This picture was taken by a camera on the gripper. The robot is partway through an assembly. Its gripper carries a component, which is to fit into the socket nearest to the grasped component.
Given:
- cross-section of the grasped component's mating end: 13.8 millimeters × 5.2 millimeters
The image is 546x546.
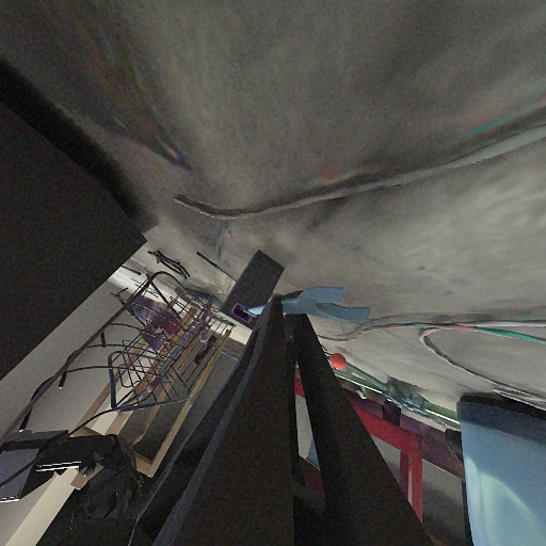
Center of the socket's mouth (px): x=242, y=312
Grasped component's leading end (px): x=249, y=311
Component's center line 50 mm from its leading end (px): x=266, y=309
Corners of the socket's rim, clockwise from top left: x=237, y=303, x=252, y=313, x=248, y=321, x=232, y=312
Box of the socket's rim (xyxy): [232, 303, 252, 321]
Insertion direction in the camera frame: [-0.43, 0.28, 0.86]
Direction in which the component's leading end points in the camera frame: [-0.34, 0.23, 0.91]
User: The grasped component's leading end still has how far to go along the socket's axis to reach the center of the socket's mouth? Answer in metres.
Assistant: Unclear at this size: probably 0.0030 to 0.0210 m. A closer look would settle it.
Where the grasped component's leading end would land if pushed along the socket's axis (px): x=244, y=312
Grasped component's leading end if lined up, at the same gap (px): x=247, y=311
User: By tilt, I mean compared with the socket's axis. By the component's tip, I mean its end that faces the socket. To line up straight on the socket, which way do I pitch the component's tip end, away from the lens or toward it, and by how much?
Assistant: Toward the lens, 6°
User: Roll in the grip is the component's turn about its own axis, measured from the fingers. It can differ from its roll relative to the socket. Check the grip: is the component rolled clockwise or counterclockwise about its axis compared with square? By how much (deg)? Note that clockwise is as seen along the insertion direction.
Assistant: Clockwise, 6°
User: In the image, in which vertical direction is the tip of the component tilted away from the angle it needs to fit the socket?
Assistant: Up
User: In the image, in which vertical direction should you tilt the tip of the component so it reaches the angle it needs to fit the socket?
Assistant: Down
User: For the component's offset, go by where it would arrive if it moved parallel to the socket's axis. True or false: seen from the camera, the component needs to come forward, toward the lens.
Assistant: True
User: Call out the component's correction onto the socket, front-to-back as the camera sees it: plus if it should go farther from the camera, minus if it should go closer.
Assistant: -1.9 mm
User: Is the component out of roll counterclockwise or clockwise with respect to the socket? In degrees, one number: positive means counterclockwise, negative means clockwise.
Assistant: 4
